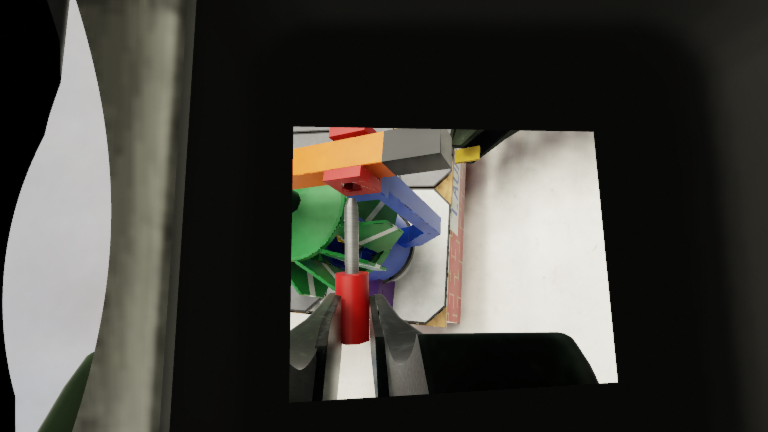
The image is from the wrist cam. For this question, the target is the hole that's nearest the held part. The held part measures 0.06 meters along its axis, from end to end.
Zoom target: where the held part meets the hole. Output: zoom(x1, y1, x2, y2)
zoom(310, 170, 420, 280)
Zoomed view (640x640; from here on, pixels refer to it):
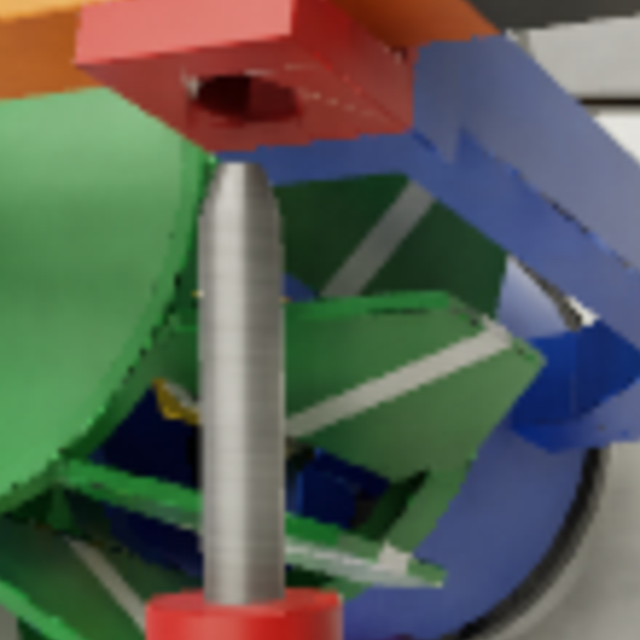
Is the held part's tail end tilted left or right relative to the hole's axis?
right
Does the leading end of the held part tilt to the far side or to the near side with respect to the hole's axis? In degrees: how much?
near side, 15.1°
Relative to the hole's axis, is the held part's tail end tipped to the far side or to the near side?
far side
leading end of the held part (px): [239, 162]
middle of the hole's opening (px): [244, 99]
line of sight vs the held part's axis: 85.5°
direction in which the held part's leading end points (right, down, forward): [-0.01, -1.00, 0.03]
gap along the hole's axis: 3.9 mm
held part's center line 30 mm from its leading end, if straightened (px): [196, 568]
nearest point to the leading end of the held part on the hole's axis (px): [239, 149]
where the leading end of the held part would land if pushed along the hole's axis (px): [244, 113]
